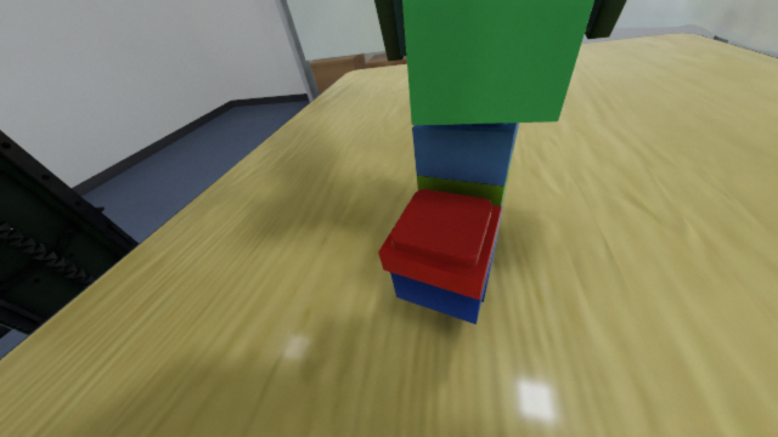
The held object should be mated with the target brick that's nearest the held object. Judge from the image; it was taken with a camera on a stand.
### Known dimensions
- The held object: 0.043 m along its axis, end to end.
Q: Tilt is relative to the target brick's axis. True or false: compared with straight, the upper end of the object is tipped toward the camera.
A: False
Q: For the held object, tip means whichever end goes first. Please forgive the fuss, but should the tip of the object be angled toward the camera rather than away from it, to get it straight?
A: No
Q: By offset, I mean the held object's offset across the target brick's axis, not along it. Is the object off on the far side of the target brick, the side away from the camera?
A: Yes
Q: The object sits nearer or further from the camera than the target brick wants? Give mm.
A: Further, 16 mm.
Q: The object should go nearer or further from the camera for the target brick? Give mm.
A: Nearer, 16 mm.
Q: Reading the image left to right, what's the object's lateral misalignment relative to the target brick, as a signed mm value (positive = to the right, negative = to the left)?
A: +9 mm
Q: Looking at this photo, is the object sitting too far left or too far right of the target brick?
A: It's sitting too far right.
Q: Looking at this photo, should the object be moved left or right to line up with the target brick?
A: It should be moved left.
